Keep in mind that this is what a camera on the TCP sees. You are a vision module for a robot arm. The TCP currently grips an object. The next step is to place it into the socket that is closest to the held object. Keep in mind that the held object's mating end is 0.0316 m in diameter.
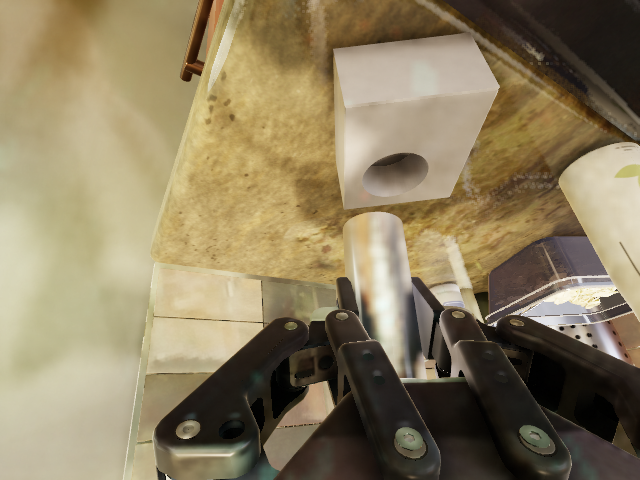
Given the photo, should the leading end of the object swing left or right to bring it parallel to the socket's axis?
left

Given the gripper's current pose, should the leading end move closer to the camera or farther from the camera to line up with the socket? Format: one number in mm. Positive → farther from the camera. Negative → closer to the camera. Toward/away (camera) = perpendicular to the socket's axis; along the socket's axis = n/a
-4.8

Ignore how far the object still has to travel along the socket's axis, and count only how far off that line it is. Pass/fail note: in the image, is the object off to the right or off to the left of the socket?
Off to the left
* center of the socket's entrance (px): (394, 176)
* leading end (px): (372, 227)
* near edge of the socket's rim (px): (391, 154)
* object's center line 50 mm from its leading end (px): (382, 321)
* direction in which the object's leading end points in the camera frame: [-0.02, -0.88, 0.48]
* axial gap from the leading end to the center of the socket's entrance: 24.7 mm
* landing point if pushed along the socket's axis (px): (364, 189)
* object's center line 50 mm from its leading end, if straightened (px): (391, 320)
